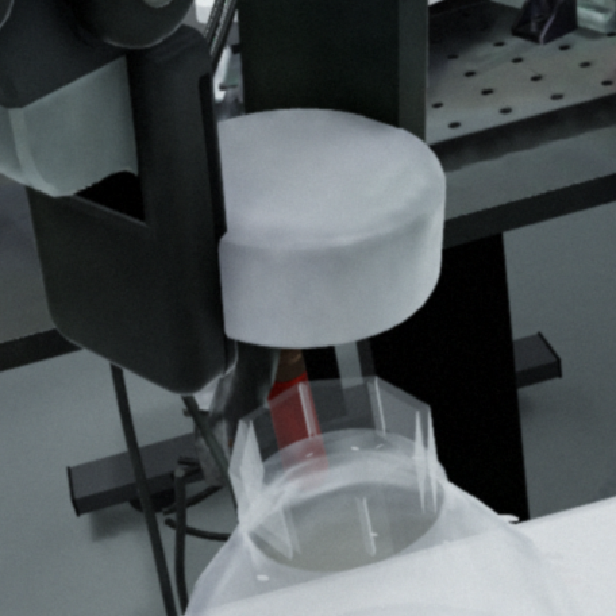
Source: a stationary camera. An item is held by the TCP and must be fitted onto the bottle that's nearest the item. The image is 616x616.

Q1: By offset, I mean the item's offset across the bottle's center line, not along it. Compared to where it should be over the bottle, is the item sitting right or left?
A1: right

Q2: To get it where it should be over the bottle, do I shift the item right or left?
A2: left

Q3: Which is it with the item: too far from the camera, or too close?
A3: Too far from the camera, 3 mm.

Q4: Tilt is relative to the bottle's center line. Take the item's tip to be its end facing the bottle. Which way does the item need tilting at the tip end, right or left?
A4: Right

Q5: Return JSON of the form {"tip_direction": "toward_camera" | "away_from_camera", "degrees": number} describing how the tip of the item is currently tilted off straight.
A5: {"tip_direction": "away_from_camera", "degrees": 3}

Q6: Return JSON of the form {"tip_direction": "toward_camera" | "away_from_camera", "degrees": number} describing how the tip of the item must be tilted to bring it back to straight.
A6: {"tip_direction": "toward_camera", "degrees": 3}

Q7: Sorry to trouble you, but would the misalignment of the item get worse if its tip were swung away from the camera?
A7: Yes
